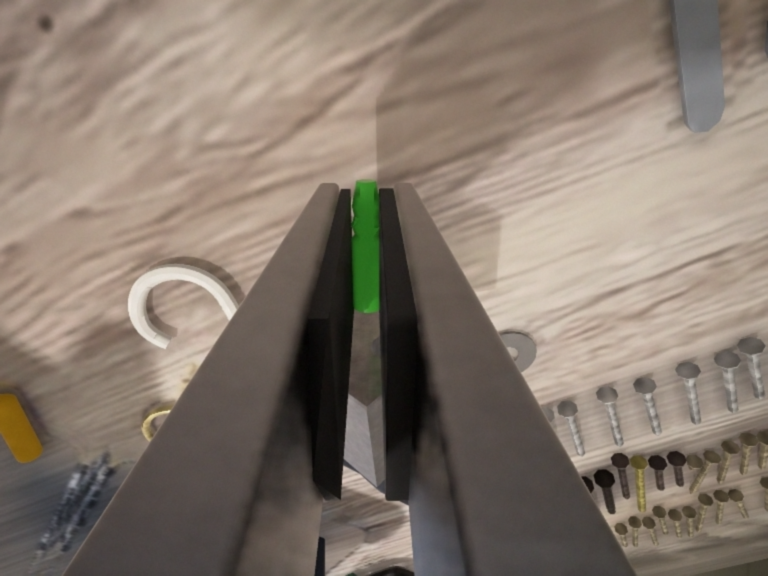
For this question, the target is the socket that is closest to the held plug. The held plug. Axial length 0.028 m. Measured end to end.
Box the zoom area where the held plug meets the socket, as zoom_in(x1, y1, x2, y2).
zoom_in(260, 170, 510, 420)
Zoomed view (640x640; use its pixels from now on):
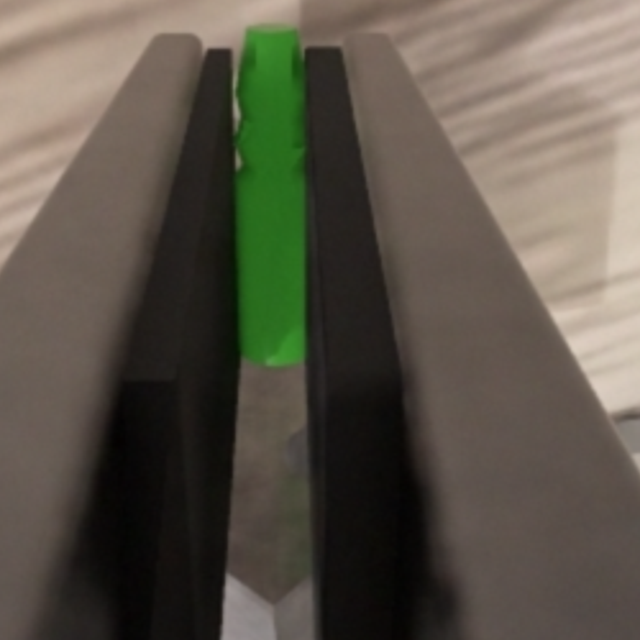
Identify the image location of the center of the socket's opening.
(334, 451)
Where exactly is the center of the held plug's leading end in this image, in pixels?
(276, 348)
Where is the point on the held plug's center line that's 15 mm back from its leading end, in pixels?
(273, 187)
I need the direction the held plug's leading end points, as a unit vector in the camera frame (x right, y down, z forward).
[0.00, 0.91, 0.41]
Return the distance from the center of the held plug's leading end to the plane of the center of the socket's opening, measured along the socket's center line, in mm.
7.6
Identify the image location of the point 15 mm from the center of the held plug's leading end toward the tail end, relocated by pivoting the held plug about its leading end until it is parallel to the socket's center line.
(259, 198)
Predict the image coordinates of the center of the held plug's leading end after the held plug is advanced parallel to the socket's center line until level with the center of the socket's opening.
(283, 415)
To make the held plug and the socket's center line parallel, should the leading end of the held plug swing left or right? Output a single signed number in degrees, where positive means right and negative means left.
+5
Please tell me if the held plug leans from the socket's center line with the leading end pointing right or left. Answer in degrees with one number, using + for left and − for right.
+5
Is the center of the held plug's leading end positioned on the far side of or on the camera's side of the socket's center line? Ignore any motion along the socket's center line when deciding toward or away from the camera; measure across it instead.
far side
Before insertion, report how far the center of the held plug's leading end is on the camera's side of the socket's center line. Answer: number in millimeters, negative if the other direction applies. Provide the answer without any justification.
-5.6
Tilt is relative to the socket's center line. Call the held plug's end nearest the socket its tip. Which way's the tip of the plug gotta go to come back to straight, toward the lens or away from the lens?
Away
